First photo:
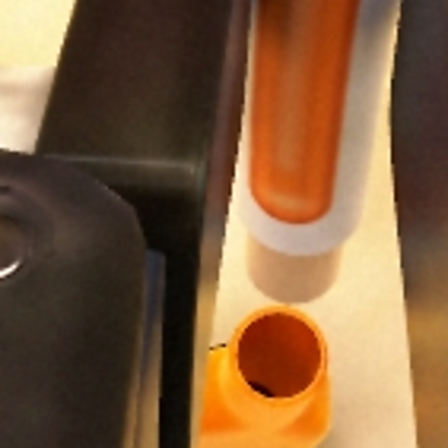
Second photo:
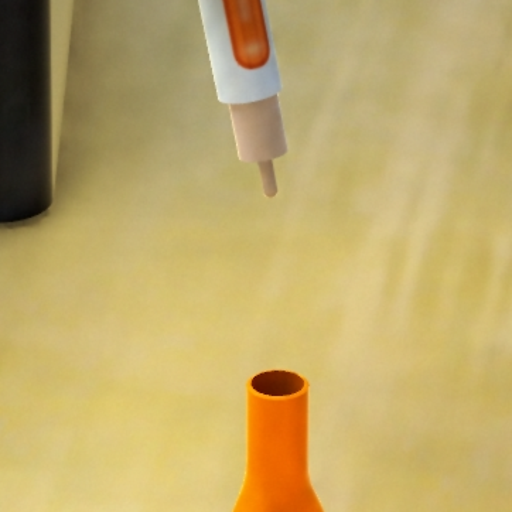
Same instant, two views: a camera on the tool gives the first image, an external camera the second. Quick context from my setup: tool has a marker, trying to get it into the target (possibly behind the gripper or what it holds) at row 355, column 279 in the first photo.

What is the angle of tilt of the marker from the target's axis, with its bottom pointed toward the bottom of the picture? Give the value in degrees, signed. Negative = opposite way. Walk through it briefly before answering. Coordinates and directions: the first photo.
Bottom at (287, 297)
30 mm back along its center line: (310, 120)
If it were straight, that would be at (332, 209)
The difference has a component of 91.4 px toward the top of the picture
At about 13.78 px/mm, that's 91.4 / 13.78 = 6.6 mm
Its tail end leans asin(6.6 / 30) = 13° that way, so its bottom points toward the bottom of the picture
Answer: 13

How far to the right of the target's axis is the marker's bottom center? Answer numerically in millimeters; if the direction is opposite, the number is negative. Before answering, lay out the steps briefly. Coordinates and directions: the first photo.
Bottom at (287, 297), target at (279, 355)
Gap along the axis ≈ 35.3 mm
Pushed straight in, it lands at (252, 367)
Its miss has a component of 26.8 px to the left
Scale that way ≈ 9.6 px/mm
Offset = 26.8 / 9.6 = 2.8 mm
Answer: -2.8

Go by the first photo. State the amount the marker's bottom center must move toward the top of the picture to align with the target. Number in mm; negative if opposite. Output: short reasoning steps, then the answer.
Bottom at (287, 297), target at (279, 355)
Gap along the axis ≈ 35.3 mm
Pushed straight in, it lands at (252, 367)
Its miss has a component of 12.2 px toward the bottom of the picture
Scale that way ≈ 9.79 px/mm
Offset = 12.2 / 9.79 = 1.2 mm
Answer: 1.2

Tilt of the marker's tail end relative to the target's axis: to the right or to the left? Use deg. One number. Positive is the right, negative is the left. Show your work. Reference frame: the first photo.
Bottom at (287, 297)
30 mm back along its center line: (310, 120)
If it were straight, that would be at (332, 209)
The difference has a component of 19.3 px to the left
At about 14.15 px/mm, that's 19.3 / 14.15 = 1.4 mm
Its tail end leans asin(1.4 / 30) = 3° that way, so its bottom points to the right
Answer: -3
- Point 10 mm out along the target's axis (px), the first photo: (289, 337)
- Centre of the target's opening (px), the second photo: (277, 383)
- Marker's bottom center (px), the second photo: (271, 197)
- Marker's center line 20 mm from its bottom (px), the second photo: (249, 78)
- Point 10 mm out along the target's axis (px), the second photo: (278, 329)
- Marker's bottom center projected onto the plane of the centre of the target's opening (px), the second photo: (270, 391)
